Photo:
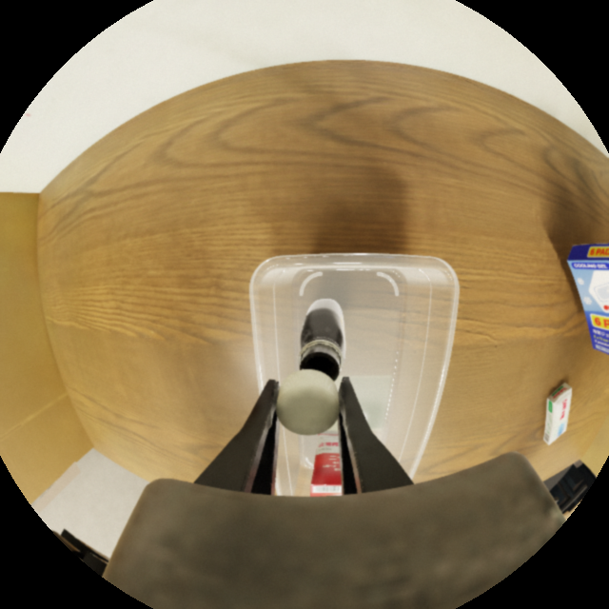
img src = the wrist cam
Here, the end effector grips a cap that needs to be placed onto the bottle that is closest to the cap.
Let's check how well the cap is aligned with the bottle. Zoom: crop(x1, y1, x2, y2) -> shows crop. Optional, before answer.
crop(260, 320, 380, 440)
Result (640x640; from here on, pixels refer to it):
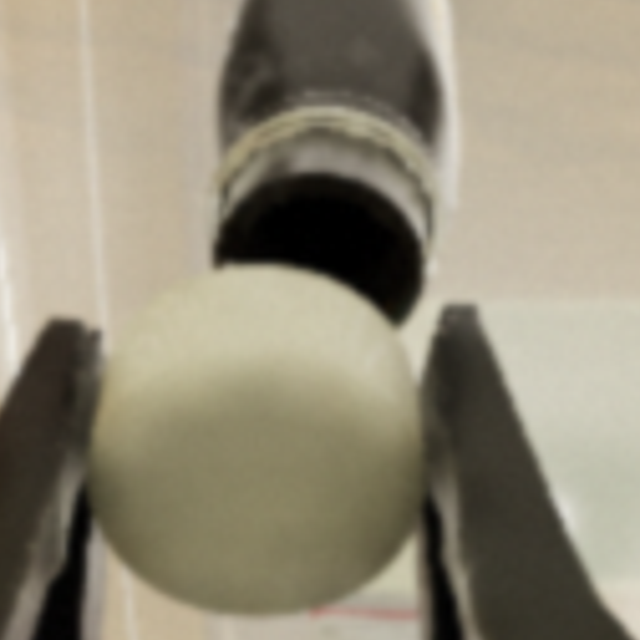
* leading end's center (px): (259, 402)
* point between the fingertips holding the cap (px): (259, 342)
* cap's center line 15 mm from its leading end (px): (255, 495)
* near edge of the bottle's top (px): (336, 175)
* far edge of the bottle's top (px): (299, 360)
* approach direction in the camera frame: [0.14, -0.21, 0.97]
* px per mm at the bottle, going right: 8.9
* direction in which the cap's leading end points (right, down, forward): [0.04, -0.18, 0.98]
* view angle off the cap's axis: 33°
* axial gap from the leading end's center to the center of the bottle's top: 27 mm
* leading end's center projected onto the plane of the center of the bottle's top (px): (288, 270)
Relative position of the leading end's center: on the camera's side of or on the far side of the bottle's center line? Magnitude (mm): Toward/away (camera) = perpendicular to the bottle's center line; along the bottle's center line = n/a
0 mm
